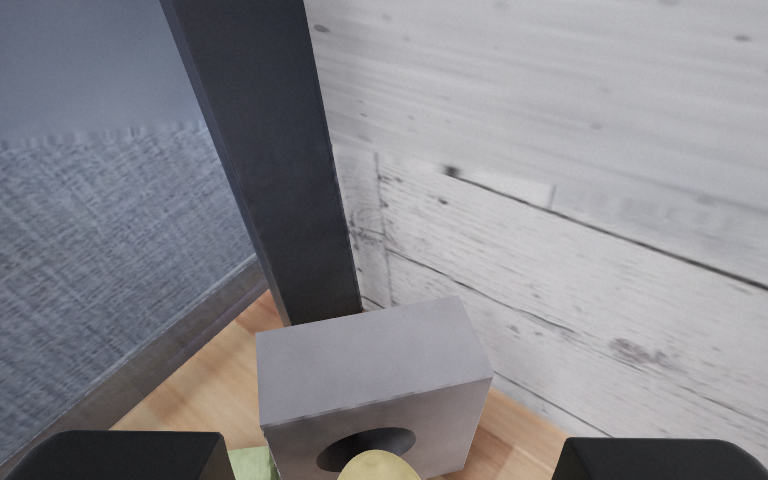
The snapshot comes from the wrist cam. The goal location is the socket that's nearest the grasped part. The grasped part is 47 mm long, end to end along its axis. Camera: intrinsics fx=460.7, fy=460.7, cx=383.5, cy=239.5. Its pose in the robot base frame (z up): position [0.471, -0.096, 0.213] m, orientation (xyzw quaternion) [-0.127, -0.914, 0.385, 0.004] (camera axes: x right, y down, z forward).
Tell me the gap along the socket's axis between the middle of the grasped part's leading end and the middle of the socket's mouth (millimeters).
2.5 mm

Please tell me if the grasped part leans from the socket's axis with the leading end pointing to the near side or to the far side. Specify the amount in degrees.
far side, 3°

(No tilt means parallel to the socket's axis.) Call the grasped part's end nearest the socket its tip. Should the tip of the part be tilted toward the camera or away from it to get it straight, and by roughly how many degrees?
Toward the camera, 3°

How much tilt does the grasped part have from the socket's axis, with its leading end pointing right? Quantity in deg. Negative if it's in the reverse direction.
-1

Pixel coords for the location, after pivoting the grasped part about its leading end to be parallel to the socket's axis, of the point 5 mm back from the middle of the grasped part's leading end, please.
[370, 468]

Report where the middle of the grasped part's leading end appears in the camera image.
[367, 453]

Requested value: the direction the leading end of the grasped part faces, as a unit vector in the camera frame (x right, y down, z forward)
[-0.24, -0.63, 0.74]

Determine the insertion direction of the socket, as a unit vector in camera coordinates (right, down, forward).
[-0.23, -0.67, 0.70]

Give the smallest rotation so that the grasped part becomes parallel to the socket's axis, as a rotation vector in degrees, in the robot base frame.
[-3, 0, -1]

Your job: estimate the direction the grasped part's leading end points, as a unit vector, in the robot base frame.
[0.01, -1.00, -0.05]

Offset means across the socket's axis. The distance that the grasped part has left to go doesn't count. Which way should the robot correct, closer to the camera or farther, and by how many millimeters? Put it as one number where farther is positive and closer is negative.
+4.0 mm

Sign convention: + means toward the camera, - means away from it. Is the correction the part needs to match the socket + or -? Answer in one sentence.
The correction is -.

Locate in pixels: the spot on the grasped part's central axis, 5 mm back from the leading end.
[370, 468]

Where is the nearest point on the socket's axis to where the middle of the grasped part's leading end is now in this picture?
[368, 458]

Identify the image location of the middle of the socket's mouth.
[367, 451]

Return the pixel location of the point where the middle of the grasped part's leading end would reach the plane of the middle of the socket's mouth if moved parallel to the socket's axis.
[366, 446]
